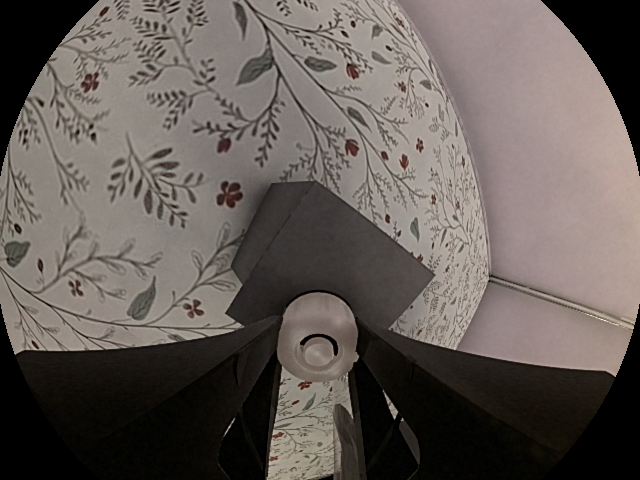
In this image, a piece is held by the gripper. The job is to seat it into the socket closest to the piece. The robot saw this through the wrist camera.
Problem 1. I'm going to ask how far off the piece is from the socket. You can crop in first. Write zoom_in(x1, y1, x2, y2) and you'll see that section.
zoom_in(260, 270, 380, 390)
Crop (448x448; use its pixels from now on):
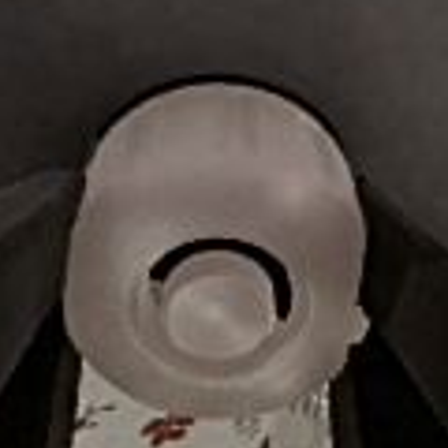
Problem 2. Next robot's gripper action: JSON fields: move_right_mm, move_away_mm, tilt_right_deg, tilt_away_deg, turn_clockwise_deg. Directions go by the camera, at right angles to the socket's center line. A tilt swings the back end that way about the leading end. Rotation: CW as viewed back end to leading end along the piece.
{"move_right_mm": -0.1, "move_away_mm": -0.1, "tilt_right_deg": 0, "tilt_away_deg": 10, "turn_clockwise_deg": 0}
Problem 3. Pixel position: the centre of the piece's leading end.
(217, 210)
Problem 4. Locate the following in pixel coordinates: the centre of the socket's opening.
(216, 192)
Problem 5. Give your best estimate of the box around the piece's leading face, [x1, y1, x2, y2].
[82, 83, 352, 321]
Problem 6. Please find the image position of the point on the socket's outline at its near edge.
(215, 73)
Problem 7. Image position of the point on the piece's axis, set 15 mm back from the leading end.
(218, 282)
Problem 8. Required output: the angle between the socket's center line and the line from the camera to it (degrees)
35
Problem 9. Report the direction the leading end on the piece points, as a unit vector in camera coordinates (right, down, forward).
[-0.01, -0.06, 1.00]
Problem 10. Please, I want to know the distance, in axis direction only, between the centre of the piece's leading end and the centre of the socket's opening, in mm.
3
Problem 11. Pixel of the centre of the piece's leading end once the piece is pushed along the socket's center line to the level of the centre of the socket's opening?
(217, 193)
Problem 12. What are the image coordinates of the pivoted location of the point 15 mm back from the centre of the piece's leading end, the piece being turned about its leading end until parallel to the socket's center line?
(219, 306)
